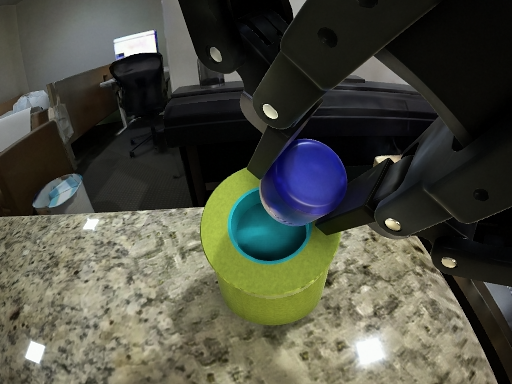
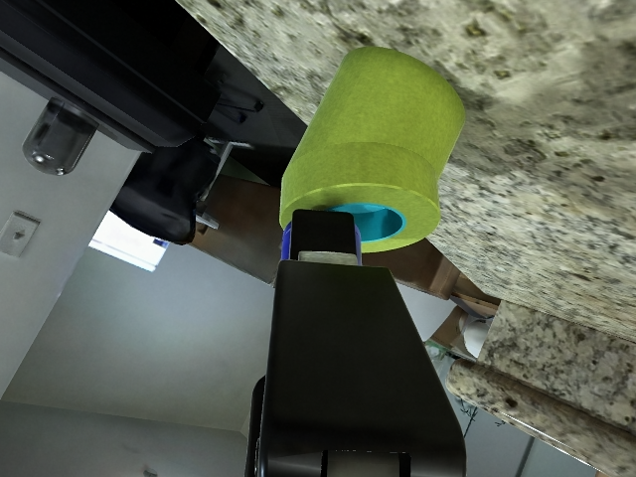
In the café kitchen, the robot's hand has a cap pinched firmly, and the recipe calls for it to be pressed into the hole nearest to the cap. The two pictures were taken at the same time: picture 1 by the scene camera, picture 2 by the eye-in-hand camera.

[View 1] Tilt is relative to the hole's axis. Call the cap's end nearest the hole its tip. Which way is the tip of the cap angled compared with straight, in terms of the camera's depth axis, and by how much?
Away from the camera, 11°
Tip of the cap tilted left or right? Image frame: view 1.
Left
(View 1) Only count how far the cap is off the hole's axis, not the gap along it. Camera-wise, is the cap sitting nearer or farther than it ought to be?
farther
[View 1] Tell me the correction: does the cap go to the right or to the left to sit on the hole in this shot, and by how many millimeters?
To the left, 11 millimeters
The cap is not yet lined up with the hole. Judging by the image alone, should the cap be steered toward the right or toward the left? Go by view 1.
Toward the left
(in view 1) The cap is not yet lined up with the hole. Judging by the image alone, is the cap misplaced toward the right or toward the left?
Toward the right
